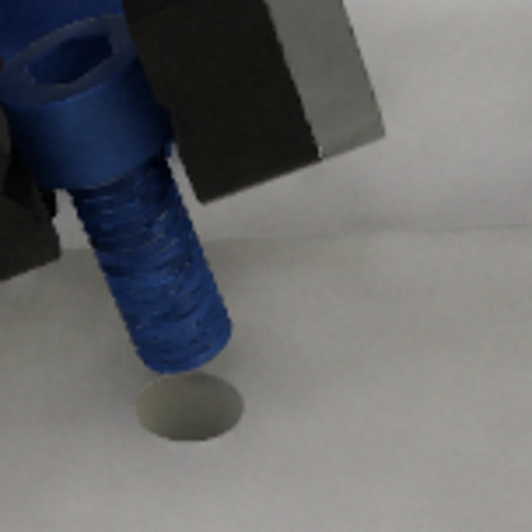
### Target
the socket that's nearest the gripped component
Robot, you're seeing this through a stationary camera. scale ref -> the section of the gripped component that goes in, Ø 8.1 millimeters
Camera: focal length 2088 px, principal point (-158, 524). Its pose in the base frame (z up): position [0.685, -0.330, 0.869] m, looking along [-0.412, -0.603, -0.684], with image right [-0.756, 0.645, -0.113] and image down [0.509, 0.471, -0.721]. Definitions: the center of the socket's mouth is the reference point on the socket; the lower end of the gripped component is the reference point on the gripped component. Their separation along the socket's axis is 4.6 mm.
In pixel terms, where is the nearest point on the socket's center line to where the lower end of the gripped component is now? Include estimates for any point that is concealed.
(189, 362)
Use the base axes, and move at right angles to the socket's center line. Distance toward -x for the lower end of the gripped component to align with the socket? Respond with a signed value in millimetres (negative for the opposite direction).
-1.7
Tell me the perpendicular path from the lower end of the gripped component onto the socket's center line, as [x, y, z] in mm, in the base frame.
[1.7, 2.0, 0.0]
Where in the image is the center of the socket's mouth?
(189, 405)
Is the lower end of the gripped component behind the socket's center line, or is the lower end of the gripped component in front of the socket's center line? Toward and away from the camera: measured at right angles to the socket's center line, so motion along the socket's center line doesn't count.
Behind
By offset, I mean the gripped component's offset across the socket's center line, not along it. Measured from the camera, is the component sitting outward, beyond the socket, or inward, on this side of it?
Outward
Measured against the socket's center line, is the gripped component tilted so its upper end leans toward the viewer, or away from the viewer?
Away
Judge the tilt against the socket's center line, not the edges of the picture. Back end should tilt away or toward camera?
toward
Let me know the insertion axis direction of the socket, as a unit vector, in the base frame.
[0.00, 0.00, -1.00]
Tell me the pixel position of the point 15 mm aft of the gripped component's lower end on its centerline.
(125, 195)
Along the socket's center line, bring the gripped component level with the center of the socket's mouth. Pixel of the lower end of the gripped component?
(186, 385)
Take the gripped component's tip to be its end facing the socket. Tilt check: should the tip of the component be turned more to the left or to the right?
left
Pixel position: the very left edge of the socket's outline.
(135, 405)
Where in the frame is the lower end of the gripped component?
(186, 342)
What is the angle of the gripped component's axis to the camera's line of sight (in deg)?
58
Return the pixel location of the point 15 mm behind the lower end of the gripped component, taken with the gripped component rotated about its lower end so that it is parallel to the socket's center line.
(185, 193)
